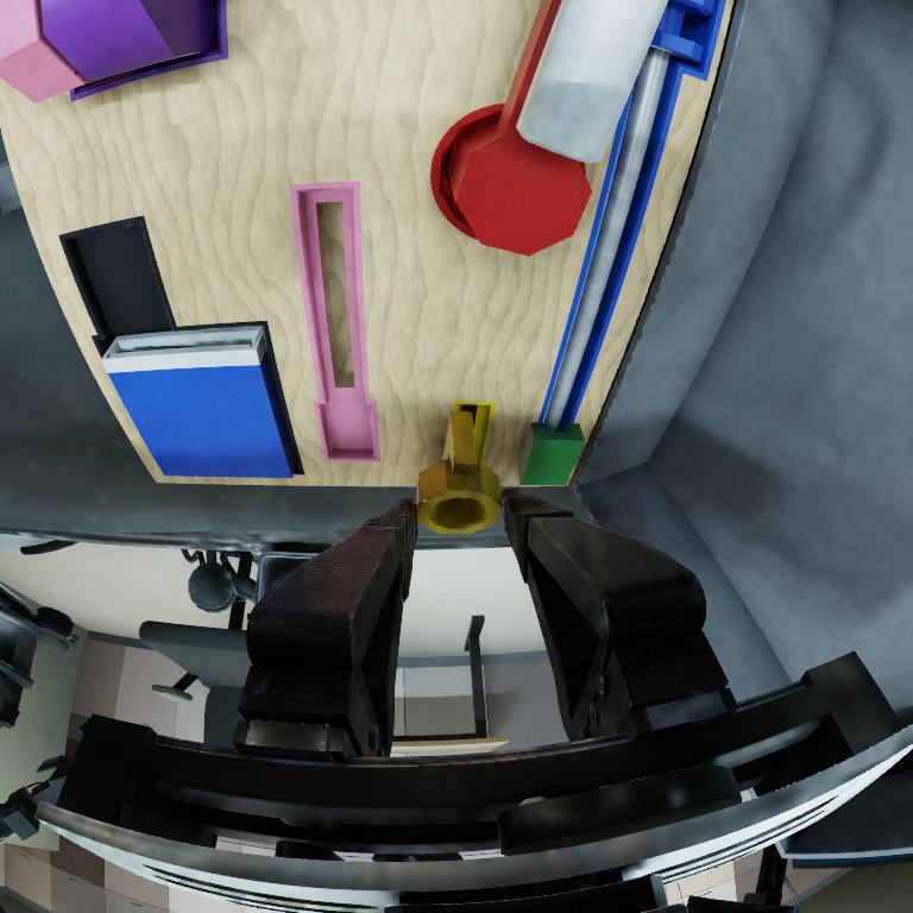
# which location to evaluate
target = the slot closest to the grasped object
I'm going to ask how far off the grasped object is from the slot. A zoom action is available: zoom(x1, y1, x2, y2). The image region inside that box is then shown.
zoom(380, 380, 560, 560)
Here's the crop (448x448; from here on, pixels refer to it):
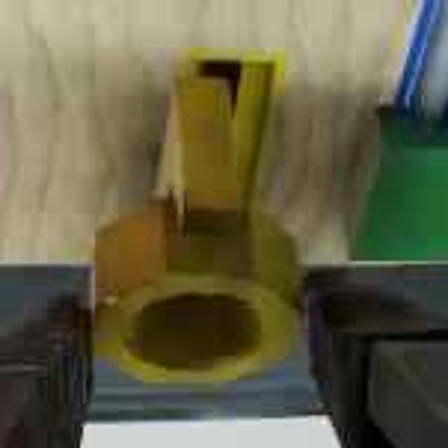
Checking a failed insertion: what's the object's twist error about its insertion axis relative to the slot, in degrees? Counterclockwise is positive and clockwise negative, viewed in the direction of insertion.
-3°
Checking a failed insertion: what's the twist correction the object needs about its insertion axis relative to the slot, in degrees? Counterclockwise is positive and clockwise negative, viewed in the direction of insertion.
3°
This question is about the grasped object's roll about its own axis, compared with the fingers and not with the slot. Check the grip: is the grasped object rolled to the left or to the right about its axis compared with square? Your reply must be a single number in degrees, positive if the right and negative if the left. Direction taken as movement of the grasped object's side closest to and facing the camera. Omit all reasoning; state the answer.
9
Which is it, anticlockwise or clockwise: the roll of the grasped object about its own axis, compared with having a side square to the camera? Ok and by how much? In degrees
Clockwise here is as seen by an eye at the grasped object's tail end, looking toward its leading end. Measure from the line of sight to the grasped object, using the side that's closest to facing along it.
Clockwise, 10°
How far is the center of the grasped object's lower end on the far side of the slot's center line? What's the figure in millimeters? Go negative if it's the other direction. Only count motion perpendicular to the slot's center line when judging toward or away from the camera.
-0.4
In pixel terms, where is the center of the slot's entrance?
(221, 160)
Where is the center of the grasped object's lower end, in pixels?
(184, 165)
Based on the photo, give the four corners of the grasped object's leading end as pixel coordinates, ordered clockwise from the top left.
(175, 74), (228, 77), (192, 241), (146, 240)
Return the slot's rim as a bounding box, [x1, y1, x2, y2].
[177, 62, 273, 241]
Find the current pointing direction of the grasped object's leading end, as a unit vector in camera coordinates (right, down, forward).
[-0.05, -0.78, 0.63]
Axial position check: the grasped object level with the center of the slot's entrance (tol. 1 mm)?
Yes
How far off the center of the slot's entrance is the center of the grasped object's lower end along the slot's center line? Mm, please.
0.7 mm
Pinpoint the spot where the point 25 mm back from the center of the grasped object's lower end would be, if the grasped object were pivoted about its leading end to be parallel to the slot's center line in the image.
(195, 314)
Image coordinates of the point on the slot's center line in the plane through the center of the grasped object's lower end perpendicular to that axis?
(222, 163)
